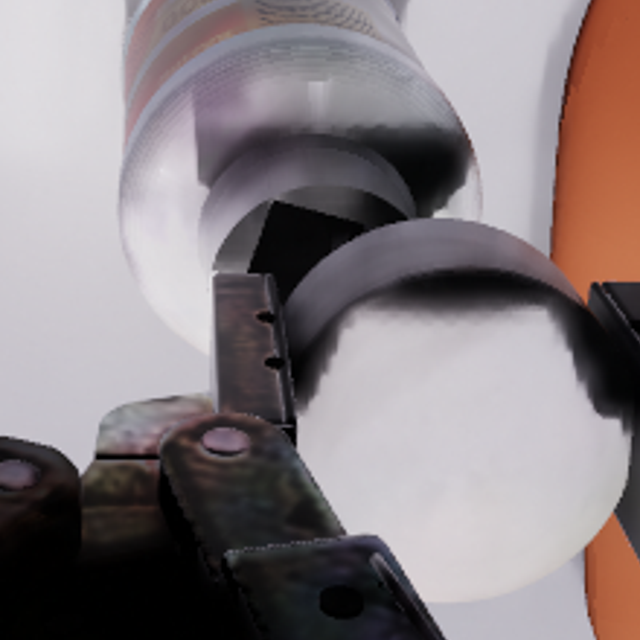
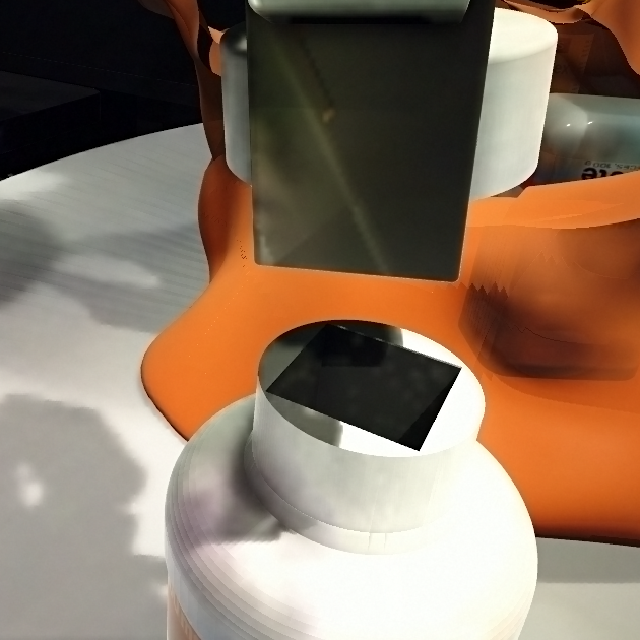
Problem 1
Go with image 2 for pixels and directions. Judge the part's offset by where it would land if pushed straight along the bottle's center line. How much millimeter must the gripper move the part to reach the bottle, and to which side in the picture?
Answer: 4.1 mm to the right

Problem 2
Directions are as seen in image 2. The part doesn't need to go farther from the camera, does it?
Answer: No, it doesn't.

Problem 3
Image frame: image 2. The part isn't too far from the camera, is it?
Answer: Yes, it is.

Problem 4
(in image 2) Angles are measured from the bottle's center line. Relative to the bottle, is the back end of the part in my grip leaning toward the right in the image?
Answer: No

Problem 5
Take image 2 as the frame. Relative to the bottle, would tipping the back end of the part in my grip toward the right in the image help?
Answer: Yes
